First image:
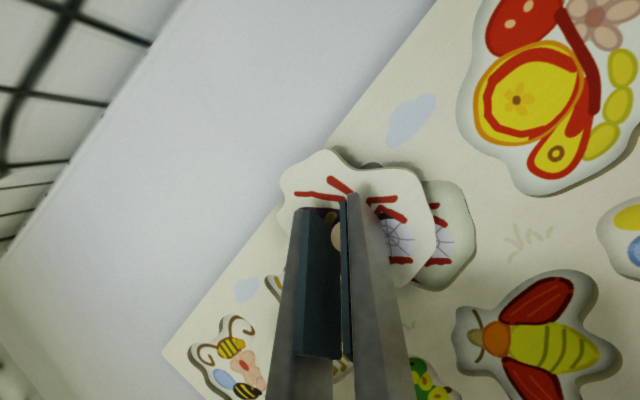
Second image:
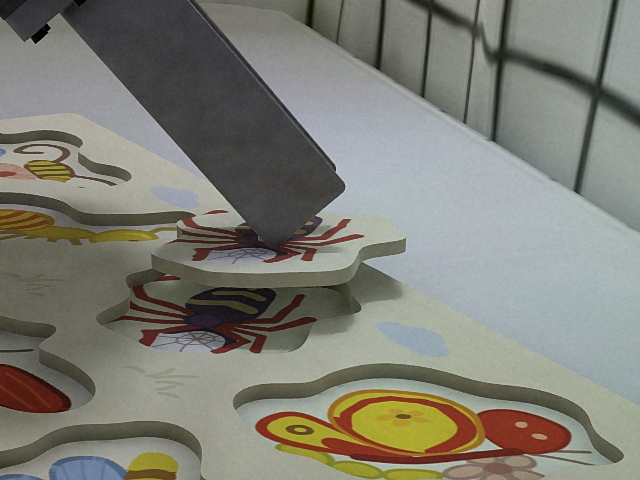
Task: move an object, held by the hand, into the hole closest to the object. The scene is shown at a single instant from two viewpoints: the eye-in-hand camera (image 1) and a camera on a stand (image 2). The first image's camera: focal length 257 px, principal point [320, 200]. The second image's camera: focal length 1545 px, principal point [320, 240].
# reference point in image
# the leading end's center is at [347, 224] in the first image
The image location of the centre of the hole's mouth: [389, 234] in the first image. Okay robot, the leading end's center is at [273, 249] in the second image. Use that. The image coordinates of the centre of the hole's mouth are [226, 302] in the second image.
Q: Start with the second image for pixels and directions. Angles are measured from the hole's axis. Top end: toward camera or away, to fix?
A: toward
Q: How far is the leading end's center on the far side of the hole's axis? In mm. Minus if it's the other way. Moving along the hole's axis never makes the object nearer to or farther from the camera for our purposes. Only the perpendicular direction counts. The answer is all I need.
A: 13.5
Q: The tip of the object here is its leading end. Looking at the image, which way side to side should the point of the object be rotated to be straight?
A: Left
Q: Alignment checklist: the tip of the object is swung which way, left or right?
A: right
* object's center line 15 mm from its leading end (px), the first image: [337, 241]
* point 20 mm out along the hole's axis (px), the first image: [385, 255]
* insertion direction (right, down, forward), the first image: [0.31, -0.25, 0.92]
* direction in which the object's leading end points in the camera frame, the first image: [0.35, -0.31, 0.89]
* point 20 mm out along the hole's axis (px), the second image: [228, 221]
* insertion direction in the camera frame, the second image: [-0.05, 0.95, 0.31]
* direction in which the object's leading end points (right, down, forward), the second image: [0.00, 0.97, 0.26]
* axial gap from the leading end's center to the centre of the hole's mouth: 8.9 mm
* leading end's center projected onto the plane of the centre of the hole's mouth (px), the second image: [272, 284]
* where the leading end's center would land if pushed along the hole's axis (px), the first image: [352, 217]
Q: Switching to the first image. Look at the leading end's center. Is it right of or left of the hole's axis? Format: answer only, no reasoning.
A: left
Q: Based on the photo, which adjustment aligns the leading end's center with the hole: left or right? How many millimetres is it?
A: right, 17.3 mm
